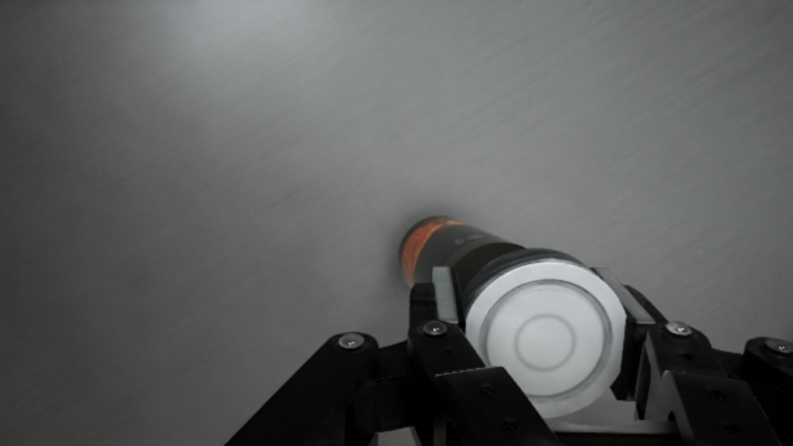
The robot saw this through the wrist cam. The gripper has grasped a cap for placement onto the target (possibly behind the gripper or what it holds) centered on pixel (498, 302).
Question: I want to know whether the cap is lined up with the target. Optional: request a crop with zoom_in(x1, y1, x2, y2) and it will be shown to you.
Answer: zoom_in(340, 126, 660, 446)
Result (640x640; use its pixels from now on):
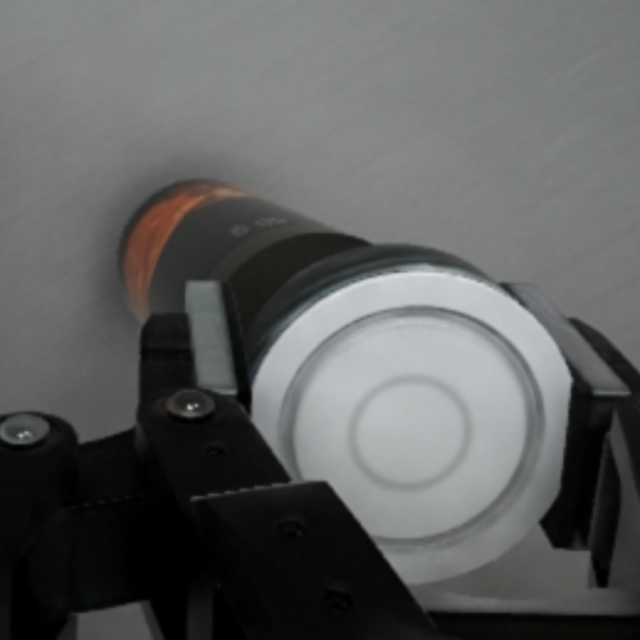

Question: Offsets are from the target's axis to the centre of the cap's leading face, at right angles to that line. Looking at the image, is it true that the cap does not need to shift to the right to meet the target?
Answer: No

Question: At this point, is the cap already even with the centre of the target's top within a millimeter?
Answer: No

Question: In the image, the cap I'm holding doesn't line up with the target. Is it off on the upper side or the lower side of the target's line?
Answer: upper

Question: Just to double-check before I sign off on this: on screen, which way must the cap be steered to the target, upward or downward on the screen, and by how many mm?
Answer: Downward, 4.7 mm

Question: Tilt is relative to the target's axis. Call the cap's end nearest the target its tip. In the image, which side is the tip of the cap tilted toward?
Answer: Right

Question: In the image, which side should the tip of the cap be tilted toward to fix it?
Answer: Left

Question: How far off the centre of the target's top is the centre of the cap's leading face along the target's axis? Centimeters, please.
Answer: 3.71 cm

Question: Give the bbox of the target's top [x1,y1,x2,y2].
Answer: [199, 233, 431, 469]

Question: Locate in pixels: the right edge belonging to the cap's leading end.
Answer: (538, 394)

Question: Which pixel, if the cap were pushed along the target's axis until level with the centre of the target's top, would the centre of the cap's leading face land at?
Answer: (296, 325)

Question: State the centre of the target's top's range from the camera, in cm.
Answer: 18.9 cm

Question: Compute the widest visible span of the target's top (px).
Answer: 244 px

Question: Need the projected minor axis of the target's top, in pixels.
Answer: 226 px

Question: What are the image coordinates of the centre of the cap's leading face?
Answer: (385, 392)

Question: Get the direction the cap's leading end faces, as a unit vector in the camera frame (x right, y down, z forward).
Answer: [0.00, -0.22, 0.98]

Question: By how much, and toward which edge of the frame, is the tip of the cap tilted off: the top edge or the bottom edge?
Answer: 6° toward the top edge

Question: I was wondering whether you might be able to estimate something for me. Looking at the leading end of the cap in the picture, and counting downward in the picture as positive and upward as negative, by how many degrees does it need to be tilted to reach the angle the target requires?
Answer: +6°

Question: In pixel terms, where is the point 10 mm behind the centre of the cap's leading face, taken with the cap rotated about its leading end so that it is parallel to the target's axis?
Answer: (416, 416)

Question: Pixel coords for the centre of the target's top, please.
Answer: (317, 352)
